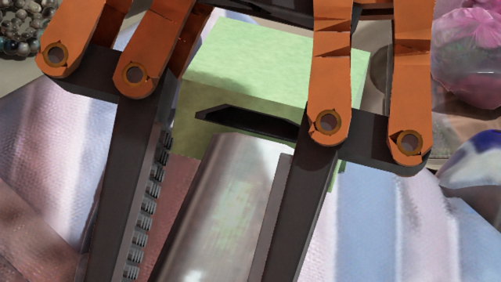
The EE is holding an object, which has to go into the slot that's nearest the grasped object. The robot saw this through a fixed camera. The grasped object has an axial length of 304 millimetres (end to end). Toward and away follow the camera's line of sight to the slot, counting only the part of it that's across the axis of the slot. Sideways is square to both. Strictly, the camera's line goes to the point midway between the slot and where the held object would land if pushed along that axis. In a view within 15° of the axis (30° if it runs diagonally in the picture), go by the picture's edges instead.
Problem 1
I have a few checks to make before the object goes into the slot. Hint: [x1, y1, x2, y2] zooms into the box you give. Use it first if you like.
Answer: [120, 22, 380, 282]
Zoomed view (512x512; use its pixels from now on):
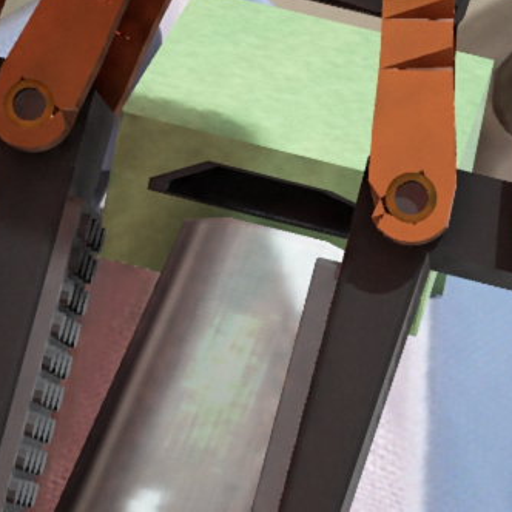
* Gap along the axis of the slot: 14 mm
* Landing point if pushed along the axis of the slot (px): (301, 205)
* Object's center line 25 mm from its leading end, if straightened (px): (255, 307)
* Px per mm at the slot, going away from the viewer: 5.9
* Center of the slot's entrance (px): (276, 199)
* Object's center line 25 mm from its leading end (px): (250, 329)

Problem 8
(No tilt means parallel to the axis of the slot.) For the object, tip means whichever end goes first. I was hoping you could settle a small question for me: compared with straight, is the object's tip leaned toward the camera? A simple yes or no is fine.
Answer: Yes

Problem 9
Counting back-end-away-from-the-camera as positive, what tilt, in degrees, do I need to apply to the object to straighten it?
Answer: -8.3 degrees

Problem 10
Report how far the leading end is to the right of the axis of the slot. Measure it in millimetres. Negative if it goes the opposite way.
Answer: 4

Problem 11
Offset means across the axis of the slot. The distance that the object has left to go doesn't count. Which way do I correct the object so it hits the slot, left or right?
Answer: left
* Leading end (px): (285, 240)
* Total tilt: 8.4°
